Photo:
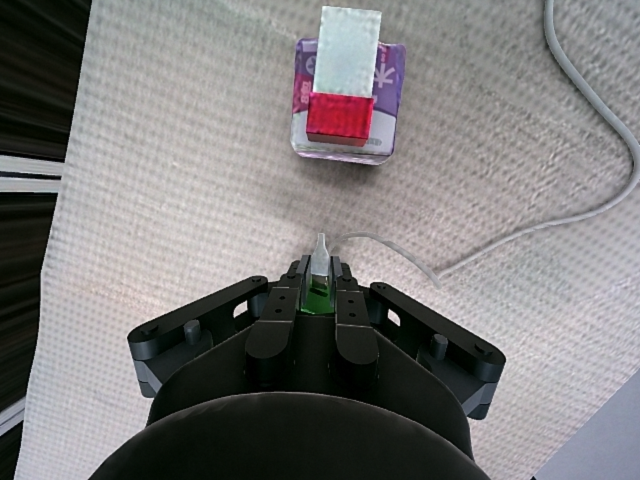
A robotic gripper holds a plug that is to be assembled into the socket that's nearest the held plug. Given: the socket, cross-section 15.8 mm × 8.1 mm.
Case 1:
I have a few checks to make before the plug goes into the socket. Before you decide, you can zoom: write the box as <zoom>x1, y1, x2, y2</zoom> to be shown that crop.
<zoom>280, 210, 380, 310</zoom>
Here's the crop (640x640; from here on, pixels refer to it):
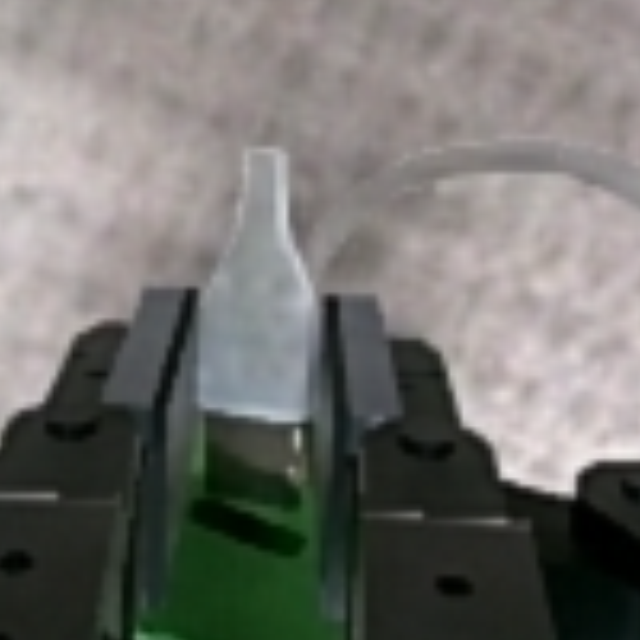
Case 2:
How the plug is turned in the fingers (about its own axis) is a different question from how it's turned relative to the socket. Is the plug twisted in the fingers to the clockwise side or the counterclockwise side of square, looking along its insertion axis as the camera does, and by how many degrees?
the clockwise side, 18 degrees
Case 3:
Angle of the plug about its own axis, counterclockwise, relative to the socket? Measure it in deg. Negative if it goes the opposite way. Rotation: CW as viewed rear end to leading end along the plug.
-5
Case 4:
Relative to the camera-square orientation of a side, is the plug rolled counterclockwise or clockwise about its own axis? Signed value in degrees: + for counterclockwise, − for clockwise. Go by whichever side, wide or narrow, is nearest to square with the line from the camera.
-19
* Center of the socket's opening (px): [244, 526]
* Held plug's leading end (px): [254, 498]
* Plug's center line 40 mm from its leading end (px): [264, 185]
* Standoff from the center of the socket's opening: 5.0 mm
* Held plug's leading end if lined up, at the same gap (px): [255, 491]
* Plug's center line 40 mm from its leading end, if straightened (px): [344, 198]
